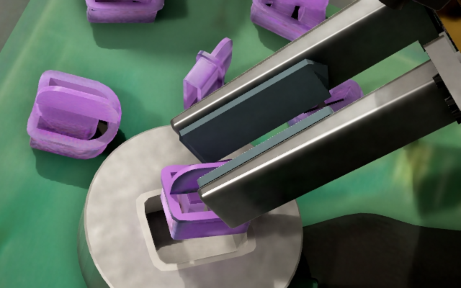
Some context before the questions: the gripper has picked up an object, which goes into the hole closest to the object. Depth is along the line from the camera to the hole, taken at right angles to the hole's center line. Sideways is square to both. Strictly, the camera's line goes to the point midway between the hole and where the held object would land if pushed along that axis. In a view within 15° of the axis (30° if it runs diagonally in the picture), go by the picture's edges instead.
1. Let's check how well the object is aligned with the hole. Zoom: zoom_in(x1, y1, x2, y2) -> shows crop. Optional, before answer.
zoom_in(100, 88, 300, 288)
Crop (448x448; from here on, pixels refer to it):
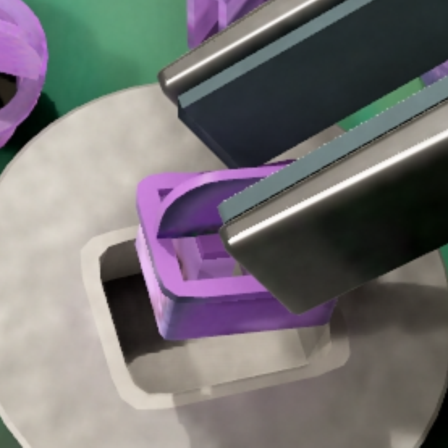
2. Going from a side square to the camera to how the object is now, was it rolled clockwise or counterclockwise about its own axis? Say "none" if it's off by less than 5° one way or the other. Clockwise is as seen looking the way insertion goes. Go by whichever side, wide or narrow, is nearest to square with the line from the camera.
counterclockwise
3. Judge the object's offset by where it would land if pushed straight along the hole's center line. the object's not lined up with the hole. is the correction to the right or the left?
to the left
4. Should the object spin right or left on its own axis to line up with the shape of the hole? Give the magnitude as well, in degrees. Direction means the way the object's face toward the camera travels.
right, 5°
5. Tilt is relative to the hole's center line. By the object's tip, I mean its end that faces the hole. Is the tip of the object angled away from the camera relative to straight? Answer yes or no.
no
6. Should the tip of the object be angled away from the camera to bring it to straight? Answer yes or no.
yes
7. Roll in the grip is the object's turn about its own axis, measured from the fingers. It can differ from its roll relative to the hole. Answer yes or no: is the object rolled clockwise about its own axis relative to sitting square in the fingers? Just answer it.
yes
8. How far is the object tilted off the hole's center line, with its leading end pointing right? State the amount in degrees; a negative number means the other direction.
7
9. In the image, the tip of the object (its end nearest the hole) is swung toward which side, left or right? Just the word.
right
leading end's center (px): [231, 278]
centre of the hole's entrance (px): [214, 300]
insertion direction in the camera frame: [-0.22, 0.44, 0.87]
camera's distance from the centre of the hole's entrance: 37.9 cm
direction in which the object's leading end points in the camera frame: [-0.19, 0.64, 0.74]
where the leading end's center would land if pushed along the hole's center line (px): [220, 301]
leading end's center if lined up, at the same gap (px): [226, 277]
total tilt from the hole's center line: 14°
